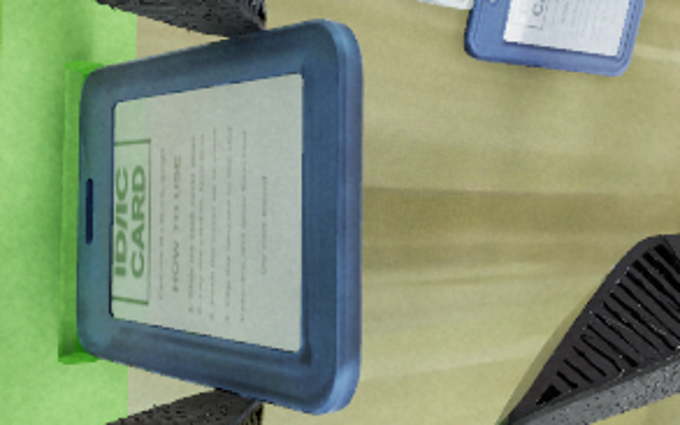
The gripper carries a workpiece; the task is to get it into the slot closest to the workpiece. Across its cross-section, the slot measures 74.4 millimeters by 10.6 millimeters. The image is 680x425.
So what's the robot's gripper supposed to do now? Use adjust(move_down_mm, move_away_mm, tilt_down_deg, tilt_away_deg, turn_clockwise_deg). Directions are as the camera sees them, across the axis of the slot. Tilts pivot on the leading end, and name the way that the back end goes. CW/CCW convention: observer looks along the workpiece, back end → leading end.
adjust(-0.1, 0.2, -1, 1, 1)
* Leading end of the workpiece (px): (87, 211)
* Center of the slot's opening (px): (84, 211)
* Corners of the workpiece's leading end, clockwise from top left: (78, 87), (99, 89), (95, 333), (74, 336)
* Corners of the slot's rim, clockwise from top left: (66, 58), (110, 64), (103, 361), (57, 365)
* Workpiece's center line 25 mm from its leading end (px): (131, 212)
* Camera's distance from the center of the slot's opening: 26.7 cm
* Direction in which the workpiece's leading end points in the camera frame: [-0.74, 0.02, 0.67]
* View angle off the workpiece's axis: 21.3 degrees
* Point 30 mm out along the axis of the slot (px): (139, 209)
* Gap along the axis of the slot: 1.9 mm
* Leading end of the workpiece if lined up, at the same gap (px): (88, 211)
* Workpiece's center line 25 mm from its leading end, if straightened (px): (132, 209)
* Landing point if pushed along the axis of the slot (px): (83, 211)
